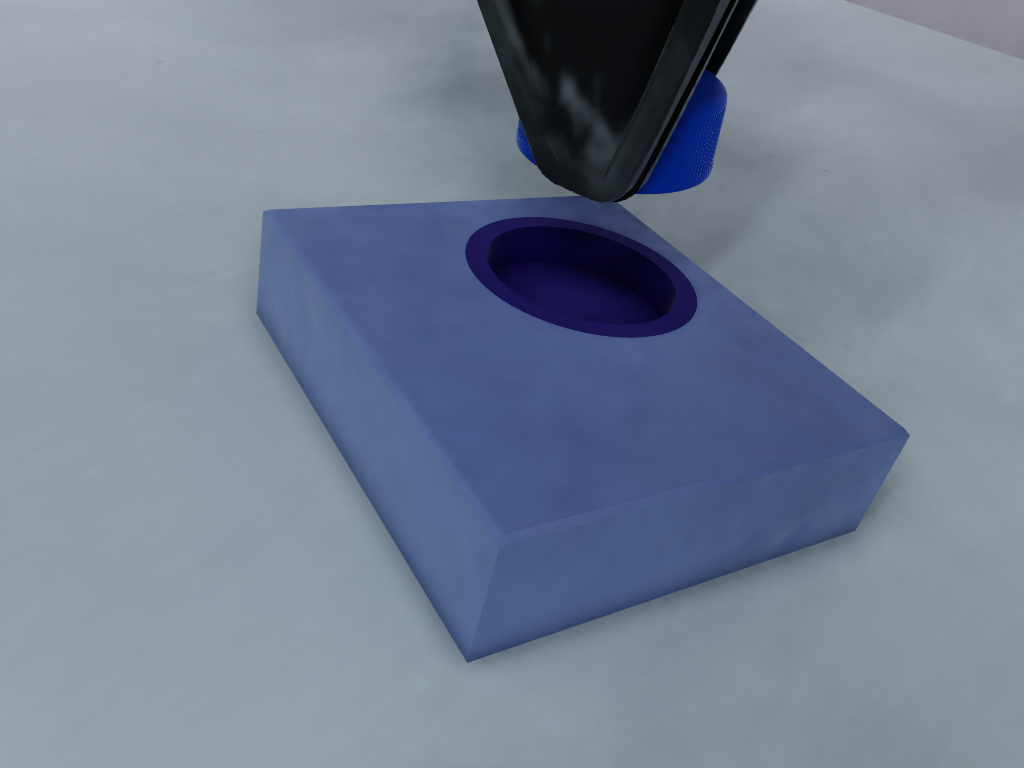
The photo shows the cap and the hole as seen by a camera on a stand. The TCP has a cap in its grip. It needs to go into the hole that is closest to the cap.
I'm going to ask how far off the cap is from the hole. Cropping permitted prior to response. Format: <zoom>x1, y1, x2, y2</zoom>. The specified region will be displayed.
<zoom>390, 30, 780, 420</zoom>
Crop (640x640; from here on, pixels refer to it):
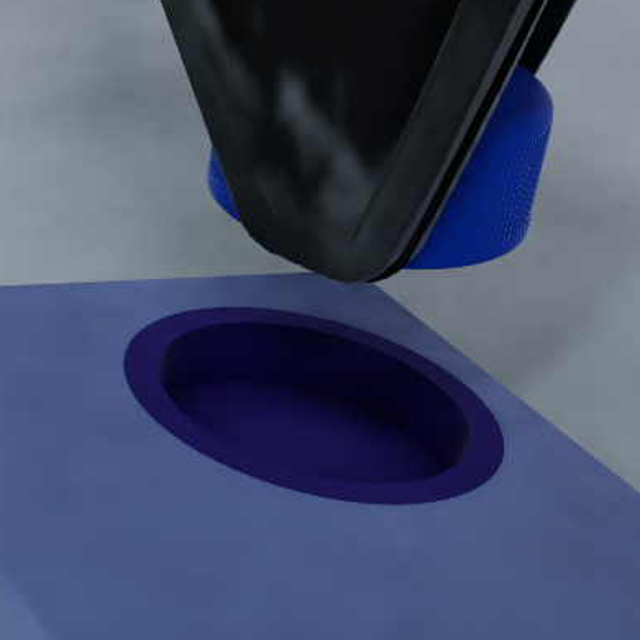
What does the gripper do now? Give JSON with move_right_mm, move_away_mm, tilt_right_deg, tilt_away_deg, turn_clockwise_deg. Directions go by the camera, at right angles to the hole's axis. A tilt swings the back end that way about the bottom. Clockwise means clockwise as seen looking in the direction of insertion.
{"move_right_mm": 0.5, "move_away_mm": 2.7, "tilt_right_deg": 5, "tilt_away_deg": 3, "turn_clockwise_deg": 0}
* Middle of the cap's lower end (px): (367,198)
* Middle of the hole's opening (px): (315,396)
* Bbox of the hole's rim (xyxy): [159, 322, 469, 483]
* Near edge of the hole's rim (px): (294,470)
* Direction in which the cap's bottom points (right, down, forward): [-0.11, 0.80, 0.59]
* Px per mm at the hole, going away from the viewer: 4.2
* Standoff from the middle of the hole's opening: 22.6 mm
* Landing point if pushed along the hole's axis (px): (308,406)
